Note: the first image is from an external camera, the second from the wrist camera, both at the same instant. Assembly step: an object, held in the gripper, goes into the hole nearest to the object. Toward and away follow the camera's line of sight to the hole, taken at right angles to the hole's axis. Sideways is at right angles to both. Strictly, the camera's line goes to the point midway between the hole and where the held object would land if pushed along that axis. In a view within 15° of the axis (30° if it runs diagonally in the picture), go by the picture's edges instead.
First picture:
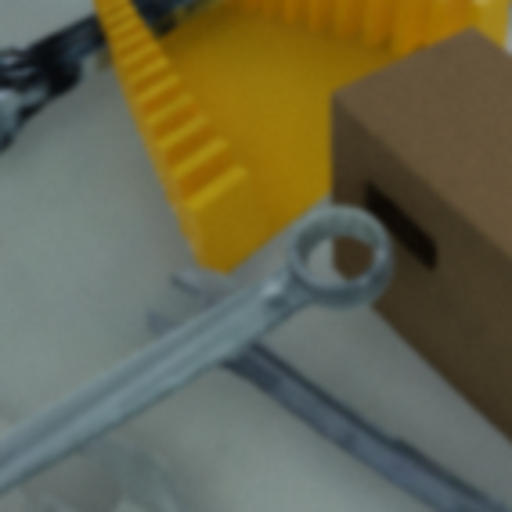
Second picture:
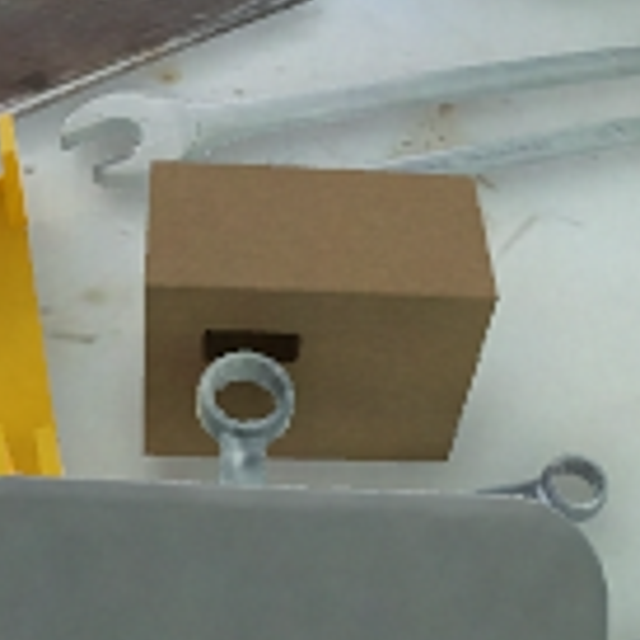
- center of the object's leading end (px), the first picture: [382, 231]
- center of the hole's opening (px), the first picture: [399, 224]
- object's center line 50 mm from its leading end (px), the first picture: [134, 384]
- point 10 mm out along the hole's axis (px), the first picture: [353, 252]
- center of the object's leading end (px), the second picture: [247, 359]
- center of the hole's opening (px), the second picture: [250, 346]
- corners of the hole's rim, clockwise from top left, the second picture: [201, 329], [302, 332], [298, 363], [199, 360]
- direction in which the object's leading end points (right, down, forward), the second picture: [0.03, -0.86, 0.51]
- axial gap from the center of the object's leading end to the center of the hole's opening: 3.1 mm
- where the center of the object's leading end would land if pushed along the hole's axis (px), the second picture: [246, 347]
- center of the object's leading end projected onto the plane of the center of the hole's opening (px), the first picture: [396, 223]
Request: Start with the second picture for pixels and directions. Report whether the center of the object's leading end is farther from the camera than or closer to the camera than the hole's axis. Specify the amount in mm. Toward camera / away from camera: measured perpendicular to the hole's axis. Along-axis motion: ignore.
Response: farther, 0.1 mm
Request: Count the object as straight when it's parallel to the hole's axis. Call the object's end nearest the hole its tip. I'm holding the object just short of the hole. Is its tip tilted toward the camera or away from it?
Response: Toward the camera.
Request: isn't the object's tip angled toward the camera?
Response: yes
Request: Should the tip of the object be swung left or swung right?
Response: It should be swung left.
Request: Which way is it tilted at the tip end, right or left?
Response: right
